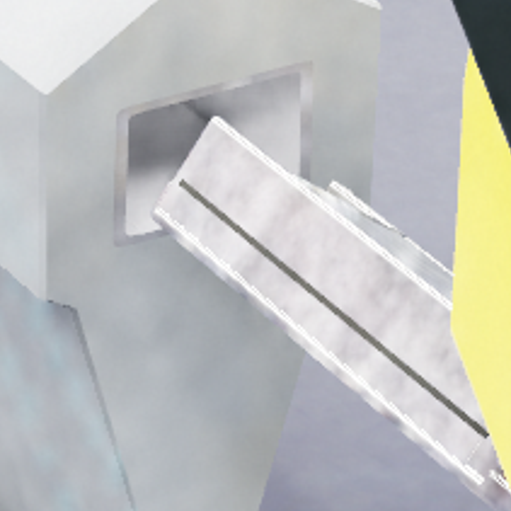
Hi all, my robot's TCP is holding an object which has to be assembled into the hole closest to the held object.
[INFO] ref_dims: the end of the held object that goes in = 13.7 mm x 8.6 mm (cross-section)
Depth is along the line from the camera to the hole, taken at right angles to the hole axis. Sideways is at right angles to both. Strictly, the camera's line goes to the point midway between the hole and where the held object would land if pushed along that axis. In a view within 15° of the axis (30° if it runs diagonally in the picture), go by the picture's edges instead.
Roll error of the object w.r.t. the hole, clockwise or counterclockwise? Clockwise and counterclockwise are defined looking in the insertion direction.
Clockwise
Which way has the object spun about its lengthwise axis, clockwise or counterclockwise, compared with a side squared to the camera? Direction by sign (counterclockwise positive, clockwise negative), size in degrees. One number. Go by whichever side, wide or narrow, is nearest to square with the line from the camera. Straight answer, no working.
8
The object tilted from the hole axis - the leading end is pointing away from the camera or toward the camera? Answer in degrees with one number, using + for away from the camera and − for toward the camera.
0
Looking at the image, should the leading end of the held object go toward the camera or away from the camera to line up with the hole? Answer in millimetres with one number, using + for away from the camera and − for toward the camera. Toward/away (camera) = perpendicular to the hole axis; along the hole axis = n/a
2.9
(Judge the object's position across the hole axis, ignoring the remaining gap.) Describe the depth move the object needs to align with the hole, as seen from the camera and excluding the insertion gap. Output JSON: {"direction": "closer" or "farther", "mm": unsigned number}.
{"direction": "farther", "mm": 2.9}
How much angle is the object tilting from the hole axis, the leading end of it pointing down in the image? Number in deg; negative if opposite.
-1
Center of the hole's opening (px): [214, 154]
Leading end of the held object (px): [240, 195]
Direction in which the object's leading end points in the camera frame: [-0.50, -0.54, 0.68]
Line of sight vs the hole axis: 41°
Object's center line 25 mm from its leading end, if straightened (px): [439, 351]
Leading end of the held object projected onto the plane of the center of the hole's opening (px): [180, 149]
